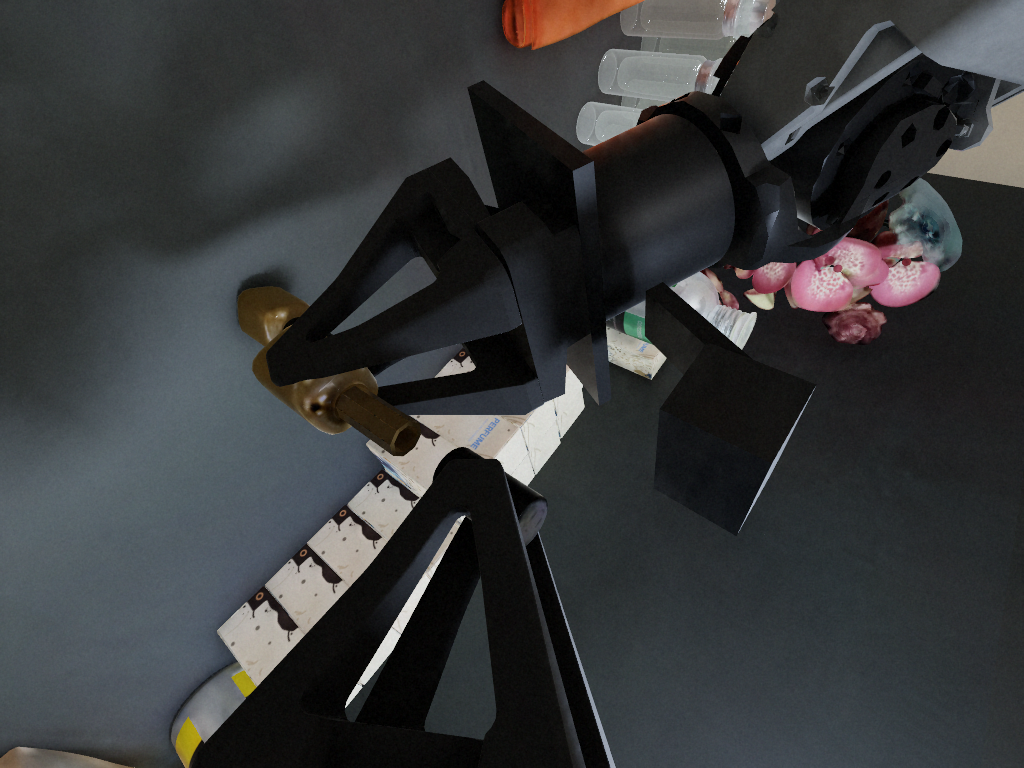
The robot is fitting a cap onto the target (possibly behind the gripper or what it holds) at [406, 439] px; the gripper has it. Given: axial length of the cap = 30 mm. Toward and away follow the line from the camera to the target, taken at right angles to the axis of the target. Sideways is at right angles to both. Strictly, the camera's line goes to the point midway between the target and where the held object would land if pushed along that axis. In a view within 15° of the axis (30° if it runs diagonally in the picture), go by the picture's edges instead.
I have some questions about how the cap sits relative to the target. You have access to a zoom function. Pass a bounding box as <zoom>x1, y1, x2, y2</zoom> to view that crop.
<zoom>370, 380, 580, 590</zoom>
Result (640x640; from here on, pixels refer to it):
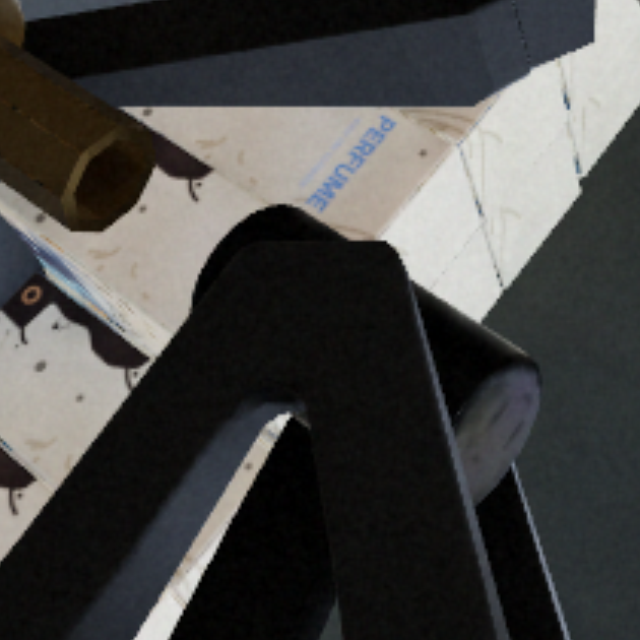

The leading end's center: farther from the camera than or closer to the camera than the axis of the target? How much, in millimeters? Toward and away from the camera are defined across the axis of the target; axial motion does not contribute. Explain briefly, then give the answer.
Leading end at (248,275), target at (110,180)
Gap along the axis ≈ 14.6 mm
Pushed straight on, it lands at (144,203)
Its miss has a component of 40.8 px farther from the camera
Scale that way ≈ 6.05 px/mm
Offset = 40.8 / 6.05 = 6.7 mm
=> 6.7 mm farther

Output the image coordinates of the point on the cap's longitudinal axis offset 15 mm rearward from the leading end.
(363,355)

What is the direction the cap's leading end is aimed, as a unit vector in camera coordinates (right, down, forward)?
[-0.75, -0.38, 0.54]
